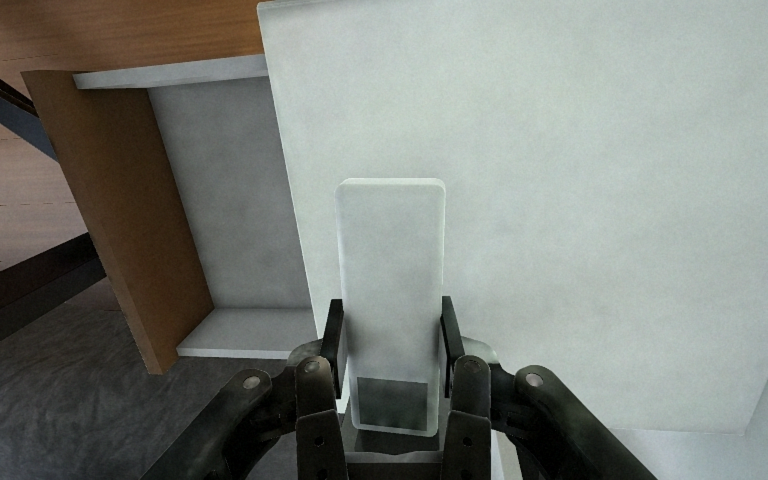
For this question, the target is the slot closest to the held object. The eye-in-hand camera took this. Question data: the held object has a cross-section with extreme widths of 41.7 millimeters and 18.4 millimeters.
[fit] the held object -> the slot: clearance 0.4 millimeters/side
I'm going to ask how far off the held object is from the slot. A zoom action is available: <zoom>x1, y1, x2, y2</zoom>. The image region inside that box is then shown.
<zoom>250, 80, 650, 480</zoom>
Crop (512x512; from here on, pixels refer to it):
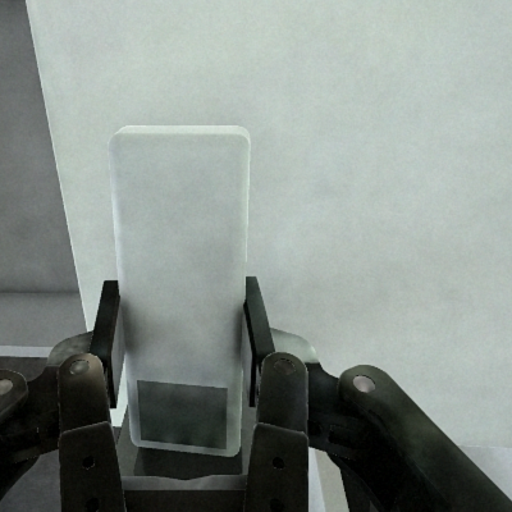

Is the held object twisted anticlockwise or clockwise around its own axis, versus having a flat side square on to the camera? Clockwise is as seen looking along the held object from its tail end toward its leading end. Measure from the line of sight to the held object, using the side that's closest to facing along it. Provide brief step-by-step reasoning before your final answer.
Across its leading end, its midline runs from (136, 431) to (237, 442)
Square to the camera, that would run from (135, 437) to (237, 436)
So it's rolled about 8° clockwise
Answer: Clockwise

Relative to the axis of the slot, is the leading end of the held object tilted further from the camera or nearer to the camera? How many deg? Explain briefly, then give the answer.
If it were straight, the held object would be seen about 41° from end-on
It's seen about 42° from end-on
Its tail end leans 42 - 41 = 1° further from the camera, so its leading end points nearer to the camera
Answer: Nearer, 1°

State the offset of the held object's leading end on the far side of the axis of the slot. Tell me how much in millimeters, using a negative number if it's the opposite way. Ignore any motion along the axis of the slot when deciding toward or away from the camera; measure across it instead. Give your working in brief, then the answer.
Leading end at (186, 436), slot at (188, 460)
Gap along the axis ≈ 10.9 mm
Pushed straight in, it lands at (189, 456)
Its miss has a component of 3.8 px further from the camera
Scale that way ≈ 2.23 px/mm
Offset = 3.8 / 2.23 = 1.7 mm
Answer: 1.7

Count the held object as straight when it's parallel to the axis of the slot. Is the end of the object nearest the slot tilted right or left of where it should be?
left

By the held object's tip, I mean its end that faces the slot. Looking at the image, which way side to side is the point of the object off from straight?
Left
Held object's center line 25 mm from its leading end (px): (185, 385)
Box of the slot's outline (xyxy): [131, 437, 242, 486]
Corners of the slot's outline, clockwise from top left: (140, 437), (242, 441), (242, 486), (131, 480)
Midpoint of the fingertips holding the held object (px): (181, 298)
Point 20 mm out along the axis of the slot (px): (183, 423)
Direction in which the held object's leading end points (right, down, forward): [0.03, 0.93, 0.36]
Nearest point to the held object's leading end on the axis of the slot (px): (185, 440)
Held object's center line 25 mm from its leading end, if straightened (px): (179, 387)
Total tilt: 5°
